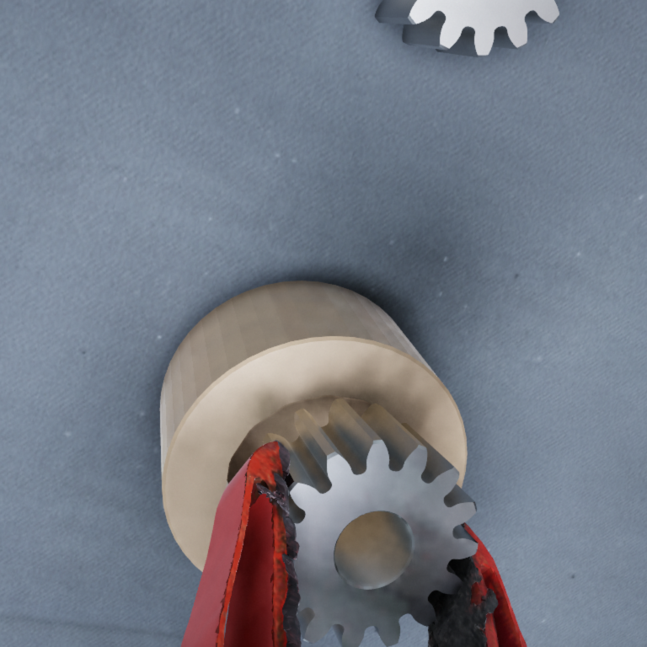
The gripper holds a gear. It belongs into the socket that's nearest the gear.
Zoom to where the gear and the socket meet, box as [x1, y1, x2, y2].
[170, 267, 550, 647]
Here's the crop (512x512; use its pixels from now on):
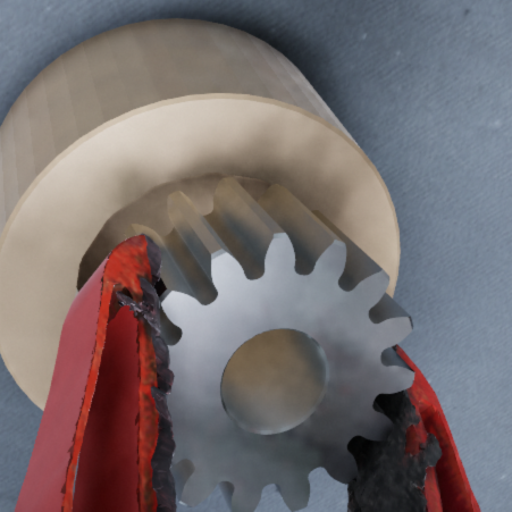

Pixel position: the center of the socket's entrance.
(203, 287)

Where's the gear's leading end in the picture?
(223, 303)

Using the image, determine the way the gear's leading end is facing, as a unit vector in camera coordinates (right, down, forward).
[-0.26, -0.21, 0.94]

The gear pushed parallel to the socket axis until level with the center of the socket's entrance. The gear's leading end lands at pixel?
(210, 269)

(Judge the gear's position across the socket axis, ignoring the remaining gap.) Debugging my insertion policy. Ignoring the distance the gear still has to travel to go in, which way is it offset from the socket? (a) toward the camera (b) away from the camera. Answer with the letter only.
a

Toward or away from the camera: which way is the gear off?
Toward the camera

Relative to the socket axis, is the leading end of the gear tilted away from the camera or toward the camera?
away

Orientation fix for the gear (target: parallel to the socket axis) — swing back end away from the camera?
yes

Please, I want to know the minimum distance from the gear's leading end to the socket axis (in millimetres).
3.6 mm
